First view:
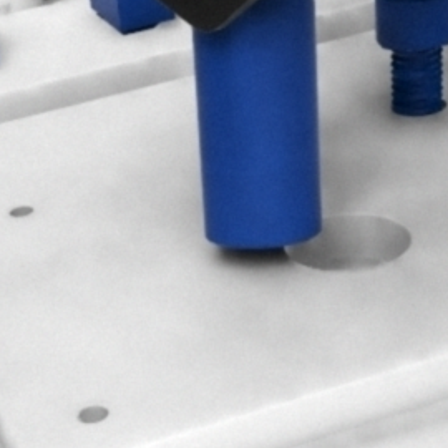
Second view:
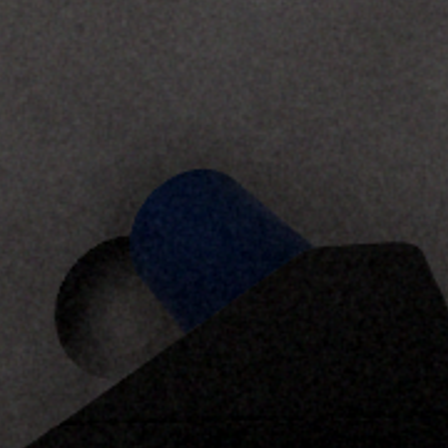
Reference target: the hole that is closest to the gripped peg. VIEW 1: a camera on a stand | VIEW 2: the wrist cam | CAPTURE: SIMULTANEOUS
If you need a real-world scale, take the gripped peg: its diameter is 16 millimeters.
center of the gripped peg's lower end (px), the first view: (263, 235)
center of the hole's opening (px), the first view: (347, 240)
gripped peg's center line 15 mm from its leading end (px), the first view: (258, 125)
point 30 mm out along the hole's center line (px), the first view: (338, 28)
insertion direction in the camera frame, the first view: [0.14, 0.83, 0.54]
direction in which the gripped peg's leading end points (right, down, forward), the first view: [0.09, 0.93, 0.35]
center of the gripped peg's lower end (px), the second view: (190, 230)
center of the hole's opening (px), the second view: (127, 308)
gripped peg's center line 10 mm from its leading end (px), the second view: (228, 269)
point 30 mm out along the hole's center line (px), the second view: (208, 412)
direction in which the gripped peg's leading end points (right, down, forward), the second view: [-0.43, -0.20, 0.88]
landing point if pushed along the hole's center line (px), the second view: (181, 223)
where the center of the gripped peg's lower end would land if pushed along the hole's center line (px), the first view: (265, 257)
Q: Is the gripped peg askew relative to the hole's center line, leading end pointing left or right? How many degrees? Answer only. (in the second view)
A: 7 degrees left
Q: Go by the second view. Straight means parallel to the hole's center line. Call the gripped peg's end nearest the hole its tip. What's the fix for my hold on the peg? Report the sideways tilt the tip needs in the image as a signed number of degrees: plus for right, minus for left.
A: 7°
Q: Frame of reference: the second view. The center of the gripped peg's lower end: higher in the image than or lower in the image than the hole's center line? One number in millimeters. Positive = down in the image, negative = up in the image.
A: -9.6
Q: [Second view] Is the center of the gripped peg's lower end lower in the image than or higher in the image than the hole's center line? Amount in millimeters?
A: 9.6 mm higher
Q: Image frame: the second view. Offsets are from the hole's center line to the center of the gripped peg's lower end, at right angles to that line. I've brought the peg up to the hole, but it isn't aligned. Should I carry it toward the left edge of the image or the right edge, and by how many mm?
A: The left edge, 6.8 mm
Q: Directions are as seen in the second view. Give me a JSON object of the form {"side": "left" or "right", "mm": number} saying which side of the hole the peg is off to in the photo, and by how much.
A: {"side": "right", "mm": 6.8}
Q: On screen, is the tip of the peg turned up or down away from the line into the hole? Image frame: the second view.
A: up
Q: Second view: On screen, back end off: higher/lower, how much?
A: Lower, 11°
